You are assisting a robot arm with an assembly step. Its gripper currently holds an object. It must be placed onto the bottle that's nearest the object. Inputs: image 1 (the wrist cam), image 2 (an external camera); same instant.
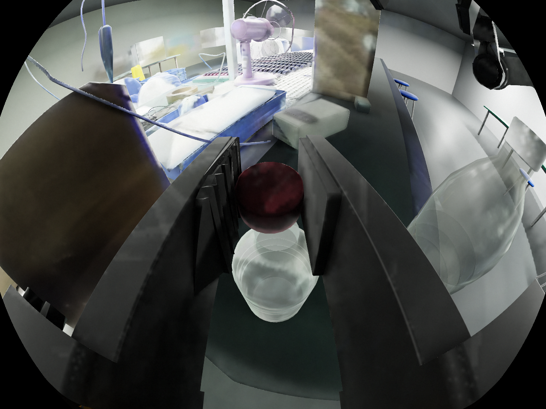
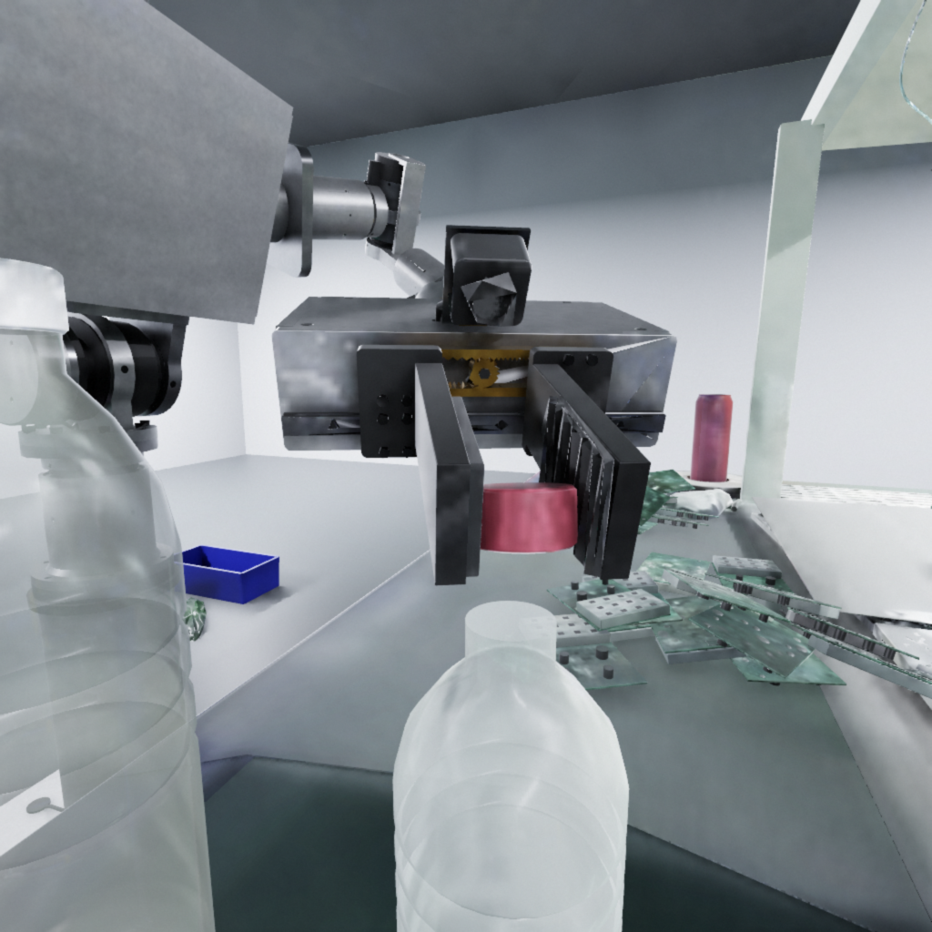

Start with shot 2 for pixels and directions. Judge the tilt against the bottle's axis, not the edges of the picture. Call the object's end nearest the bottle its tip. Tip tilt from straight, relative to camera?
7.9° toward the camera.
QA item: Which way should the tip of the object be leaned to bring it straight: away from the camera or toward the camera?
The tip should be leaned 7.9° away from the camera.
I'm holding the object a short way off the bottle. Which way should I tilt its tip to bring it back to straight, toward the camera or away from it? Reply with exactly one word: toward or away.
away
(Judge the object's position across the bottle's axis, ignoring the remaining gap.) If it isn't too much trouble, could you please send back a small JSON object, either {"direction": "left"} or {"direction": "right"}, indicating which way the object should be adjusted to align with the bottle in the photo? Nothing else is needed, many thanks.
{"direction": "left"}
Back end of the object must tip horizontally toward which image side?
Right
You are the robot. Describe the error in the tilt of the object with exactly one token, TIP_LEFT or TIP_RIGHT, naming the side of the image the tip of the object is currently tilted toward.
TIP_RIGHT
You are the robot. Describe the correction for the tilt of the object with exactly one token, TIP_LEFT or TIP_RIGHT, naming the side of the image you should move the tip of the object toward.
TIP_LEFT
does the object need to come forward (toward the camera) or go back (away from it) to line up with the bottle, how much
forward, 1.1 mm
